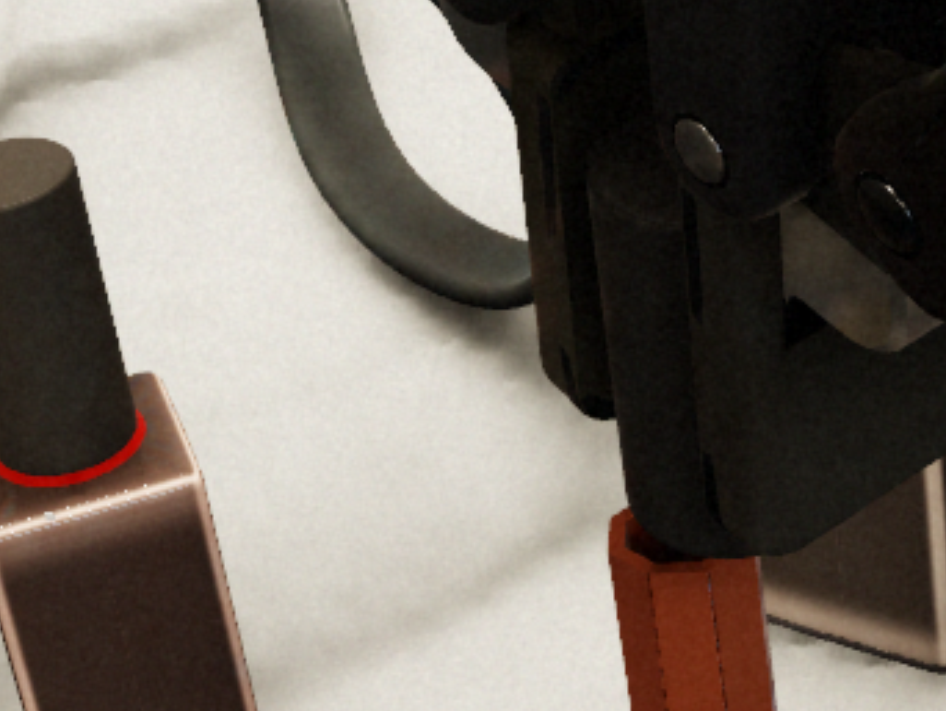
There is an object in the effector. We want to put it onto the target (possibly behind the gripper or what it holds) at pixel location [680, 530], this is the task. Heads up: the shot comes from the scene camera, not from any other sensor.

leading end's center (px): (732, 483)
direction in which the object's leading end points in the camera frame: [0.23, 0.70, 0.68]
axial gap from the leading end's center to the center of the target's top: 8.4 mm
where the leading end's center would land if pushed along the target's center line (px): (742, 567)
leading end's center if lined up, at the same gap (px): (669, 448)
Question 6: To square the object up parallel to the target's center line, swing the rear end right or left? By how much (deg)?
left, 1.0°
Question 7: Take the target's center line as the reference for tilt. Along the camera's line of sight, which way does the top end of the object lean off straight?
Toward the camera
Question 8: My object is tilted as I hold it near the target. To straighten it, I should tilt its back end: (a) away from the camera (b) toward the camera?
a
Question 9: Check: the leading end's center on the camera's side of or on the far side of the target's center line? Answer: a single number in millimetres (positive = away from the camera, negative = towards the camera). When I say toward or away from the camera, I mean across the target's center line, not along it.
-6.2
